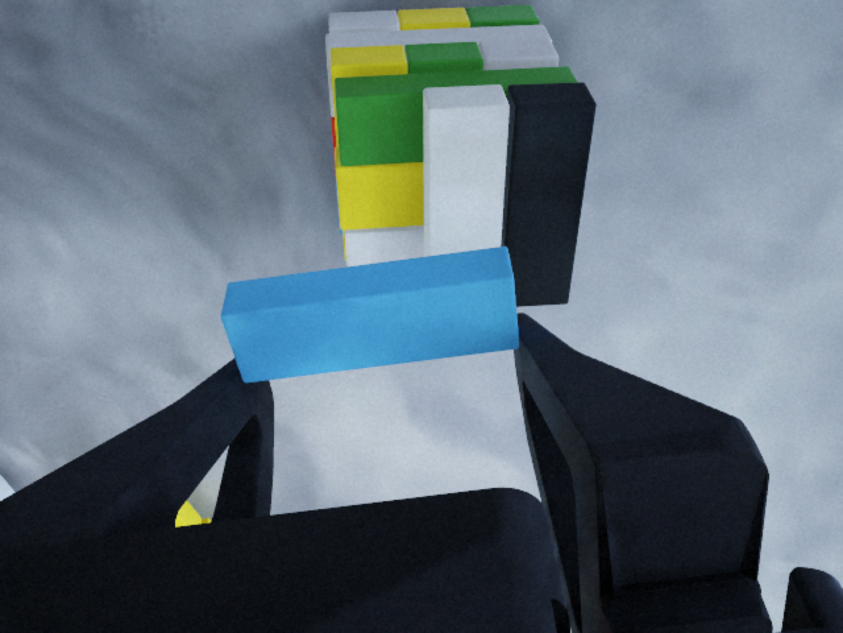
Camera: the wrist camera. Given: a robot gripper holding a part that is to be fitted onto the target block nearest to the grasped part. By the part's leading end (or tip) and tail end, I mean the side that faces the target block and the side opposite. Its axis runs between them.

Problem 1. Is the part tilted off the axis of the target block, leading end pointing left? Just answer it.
No
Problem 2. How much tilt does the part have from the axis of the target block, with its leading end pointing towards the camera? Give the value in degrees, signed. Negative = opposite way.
-0.9
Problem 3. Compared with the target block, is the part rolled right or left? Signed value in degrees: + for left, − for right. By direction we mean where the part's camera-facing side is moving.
6.5
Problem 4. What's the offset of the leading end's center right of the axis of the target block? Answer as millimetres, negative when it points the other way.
-4
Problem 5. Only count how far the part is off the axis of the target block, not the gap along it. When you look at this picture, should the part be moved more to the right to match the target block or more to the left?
right
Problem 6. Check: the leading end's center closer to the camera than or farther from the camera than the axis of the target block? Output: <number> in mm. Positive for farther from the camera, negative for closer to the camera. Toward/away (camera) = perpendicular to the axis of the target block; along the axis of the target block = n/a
-3
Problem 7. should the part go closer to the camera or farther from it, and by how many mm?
farther from the camera, 3 mm
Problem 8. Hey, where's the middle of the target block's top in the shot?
[380, 198]
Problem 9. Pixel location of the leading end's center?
[373, 298]
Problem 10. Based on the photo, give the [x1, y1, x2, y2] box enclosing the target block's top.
[333, 161, 425, 232]
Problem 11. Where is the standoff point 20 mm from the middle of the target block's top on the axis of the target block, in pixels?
[386, 250]
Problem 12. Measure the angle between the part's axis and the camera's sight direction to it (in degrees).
37.5°
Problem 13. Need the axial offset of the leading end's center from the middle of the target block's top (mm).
39 mm
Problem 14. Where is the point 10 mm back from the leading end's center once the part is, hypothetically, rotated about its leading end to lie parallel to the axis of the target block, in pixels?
[376, 333]
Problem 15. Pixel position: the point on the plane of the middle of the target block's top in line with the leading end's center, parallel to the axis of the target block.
[363, 188]
